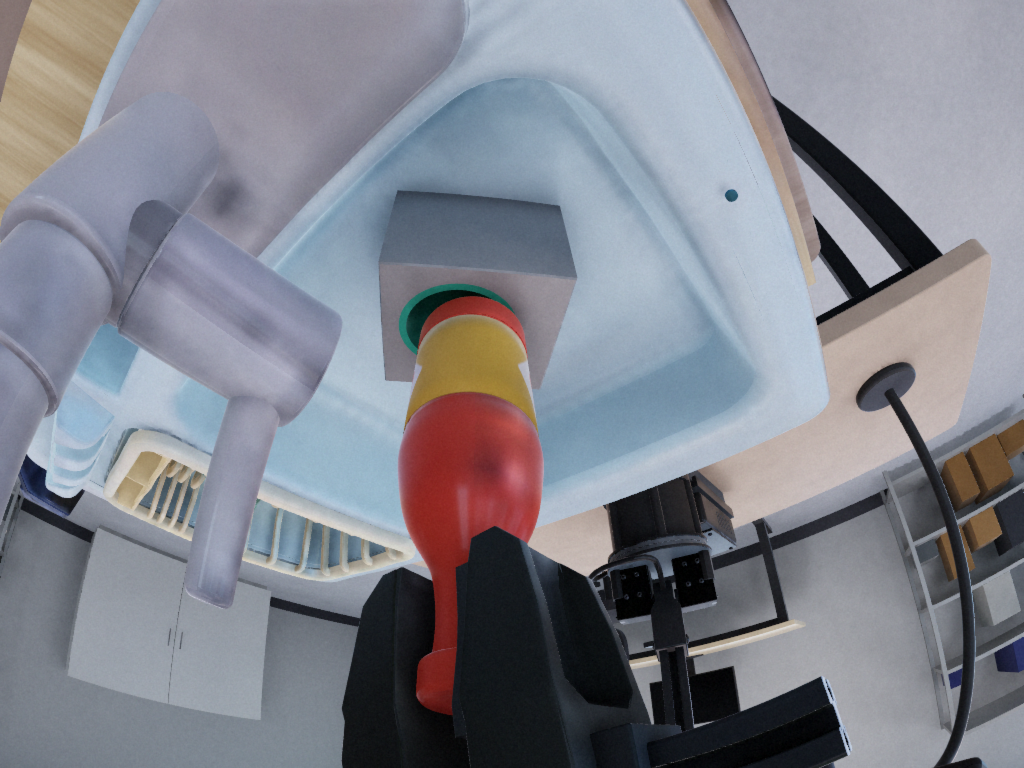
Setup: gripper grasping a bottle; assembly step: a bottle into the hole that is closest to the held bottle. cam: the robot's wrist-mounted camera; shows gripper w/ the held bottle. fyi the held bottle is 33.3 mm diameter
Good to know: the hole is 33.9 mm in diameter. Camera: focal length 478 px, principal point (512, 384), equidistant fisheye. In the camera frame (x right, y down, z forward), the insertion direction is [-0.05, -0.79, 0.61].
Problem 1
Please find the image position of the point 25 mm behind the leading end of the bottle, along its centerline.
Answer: (471, 388)
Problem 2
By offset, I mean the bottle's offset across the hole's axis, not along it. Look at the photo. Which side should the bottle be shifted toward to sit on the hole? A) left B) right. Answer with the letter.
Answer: A
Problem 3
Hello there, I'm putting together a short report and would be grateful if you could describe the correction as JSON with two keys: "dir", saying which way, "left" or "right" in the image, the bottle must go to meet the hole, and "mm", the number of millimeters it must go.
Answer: {"dir": "left", "mm": 4.7}
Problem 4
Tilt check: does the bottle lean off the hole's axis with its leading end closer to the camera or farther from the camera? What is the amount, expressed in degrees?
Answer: 15° farther
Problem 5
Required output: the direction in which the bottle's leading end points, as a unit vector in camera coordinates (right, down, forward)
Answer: [-0.06, -0.60, 0.80]
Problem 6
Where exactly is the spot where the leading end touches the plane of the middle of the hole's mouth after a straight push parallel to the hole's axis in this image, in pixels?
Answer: (472, 328)
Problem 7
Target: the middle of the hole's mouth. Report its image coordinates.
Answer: (458, 329)
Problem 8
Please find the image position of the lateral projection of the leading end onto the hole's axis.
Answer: (457, 341)
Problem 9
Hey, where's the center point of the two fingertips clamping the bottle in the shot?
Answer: (486, 587)
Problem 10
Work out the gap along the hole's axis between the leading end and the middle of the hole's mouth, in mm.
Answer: 5.5
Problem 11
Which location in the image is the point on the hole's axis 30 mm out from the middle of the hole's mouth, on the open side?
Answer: (455, 404)
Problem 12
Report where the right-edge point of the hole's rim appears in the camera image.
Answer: (509, 330)
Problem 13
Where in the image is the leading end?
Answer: (472, 341)
